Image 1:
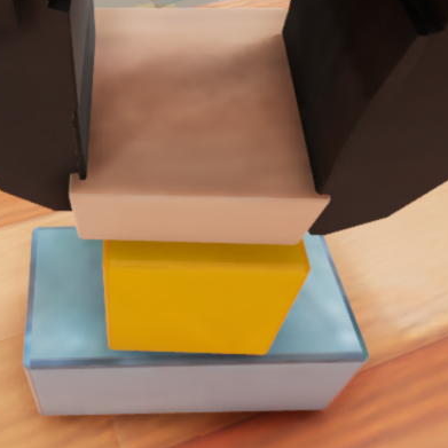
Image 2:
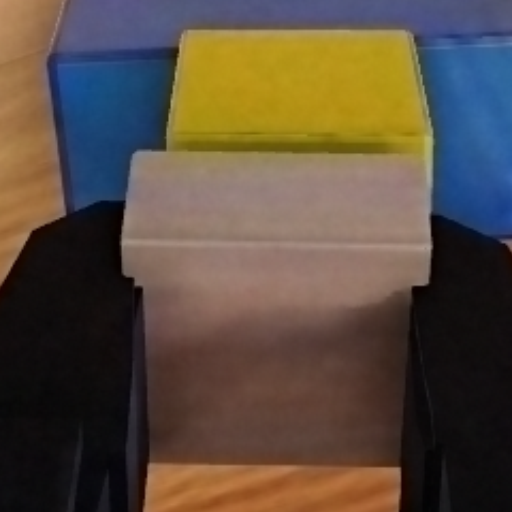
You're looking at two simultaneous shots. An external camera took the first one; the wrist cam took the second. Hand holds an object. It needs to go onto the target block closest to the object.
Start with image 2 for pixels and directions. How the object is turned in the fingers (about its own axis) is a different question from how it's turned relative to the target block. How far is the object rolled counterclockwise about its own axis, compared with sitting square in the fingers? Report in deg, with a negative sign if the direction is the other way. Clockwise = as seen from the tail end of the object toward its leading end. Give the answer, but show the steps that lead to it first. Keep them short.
Across its leading end, its midline runs from [136, 261] to [417, 265]
Square in the fingers, that would run from [136, 261] to [417, 265]
So it's rolled about 0°
=> 0
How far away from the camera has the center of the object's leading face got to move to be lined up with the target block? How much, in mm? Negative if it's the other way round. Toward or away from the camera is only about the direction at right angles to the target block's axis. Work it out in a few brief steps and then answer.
Image 2: leading end at [276, 263], target block at [299, 257]
Image 1: leading end at [181, 147], target block at [195, 179]
Let g be the gap along the axis, d the offset away from image 2's camera, and s the offset to the right in image 2
s ≈ -2.4 mm
In image 2 it looks 0.6 mm out along the axis: 0.49 g + 0.87 d + 0.01 s = 0.6
In image 1 it looks 4.4 mm out along the axis: 0.62 g - 0.77 d + 0.16 s = 4.4
Solving: g = 5.1 mm, d = -2.1 mm
=> 2.1
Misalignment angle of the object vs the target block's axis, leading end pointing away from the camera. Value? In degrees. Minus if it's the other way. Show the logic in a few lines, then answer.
If it were straight, the object would be seen about 29° from end-on
It's seen about 41° from end-on
Its tail end leans 41 - 29 = 12° farther from the camera, so its leading end points closer to the camera
=> -12
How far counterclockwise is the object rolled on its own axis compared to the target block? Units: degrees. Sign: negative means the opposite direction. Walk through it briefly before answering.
Across its leading end, its midline runs from [136, 261] to [417, 265]
Matched to the target block, that would run from [136, 262] to [417, 264]
So it's rolled about 1° clockwise
=> -1
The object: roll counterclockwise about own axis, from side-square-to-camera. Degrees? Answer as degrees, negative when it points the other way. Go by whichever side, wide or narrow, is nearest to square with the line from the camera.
0
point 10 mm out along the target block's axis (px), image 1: [202, 135]
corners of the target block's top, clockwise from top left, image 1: [106, 111], [270, 112], [315, 271], [100, 265]
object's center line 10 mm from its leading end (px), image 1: [187, 110]
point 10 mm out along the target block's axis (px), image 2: [299, 305]
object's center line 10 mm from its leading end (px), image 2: [275, 328]
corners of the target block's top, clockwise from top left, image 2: [164, 133], [436, 134], [427, 375], [170, 374]
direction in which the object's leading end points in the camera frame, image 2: [0.02, -0.56, 0.83]
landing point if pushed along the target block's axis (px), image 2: [277, 239]
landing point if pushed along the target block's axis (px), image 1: [179, 168]
